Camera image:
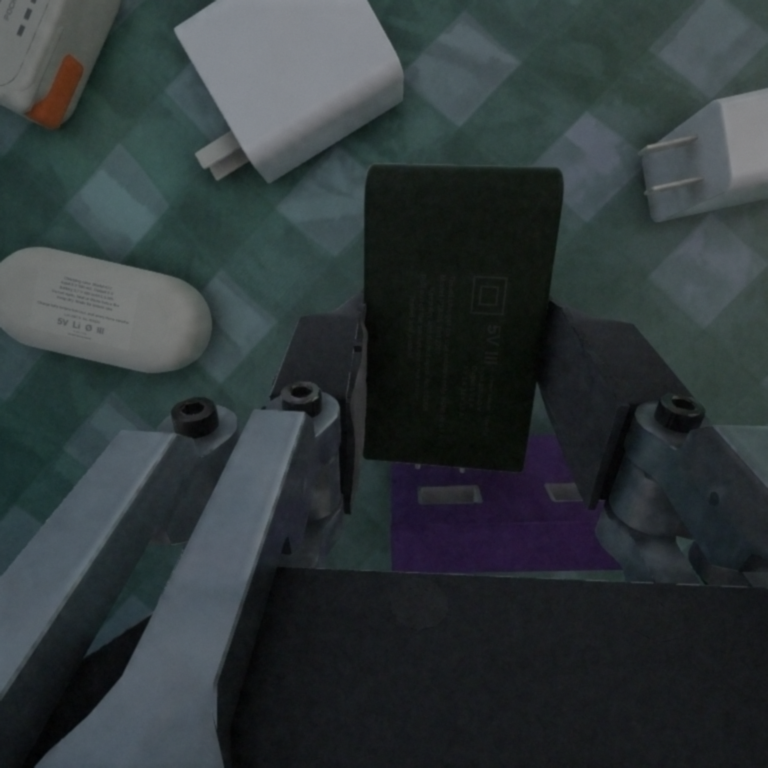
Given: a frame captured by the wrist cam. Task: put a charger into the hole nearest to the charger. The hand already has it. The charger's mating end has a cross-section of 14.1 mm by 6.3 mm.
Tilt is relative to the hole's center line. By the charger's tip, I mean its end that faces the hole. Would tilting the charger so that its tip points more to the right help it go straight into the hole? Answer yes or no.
yes

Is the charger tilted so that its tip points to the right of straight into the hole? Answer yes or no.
no

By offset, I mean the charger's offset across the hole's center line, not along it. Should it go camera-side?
Yes.

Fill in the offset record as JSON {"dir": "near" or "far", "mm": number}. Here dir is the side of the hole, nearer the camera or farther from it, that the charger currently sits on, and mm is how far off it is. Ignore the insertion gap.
{"dir": "far", "mm": 2.6}

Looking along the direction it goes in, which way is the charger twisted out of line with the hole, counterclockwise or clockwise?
It's twisted 7° clockwise out of line.

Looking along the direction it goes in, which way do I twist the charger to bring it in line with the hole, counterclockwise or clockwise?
Twist it 7° counterclockwise.

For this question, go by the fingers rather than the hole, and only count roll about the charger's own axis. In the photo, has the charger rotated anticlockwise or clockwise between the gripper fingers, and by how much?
It has rotated 5° clockwise between the fingers.

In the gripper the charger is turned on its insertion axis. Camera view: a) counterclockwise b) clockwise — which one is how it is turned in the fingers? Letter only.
b

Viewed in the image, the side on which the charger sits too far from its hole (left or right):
Left

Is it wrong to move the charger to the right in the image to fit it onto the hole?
No
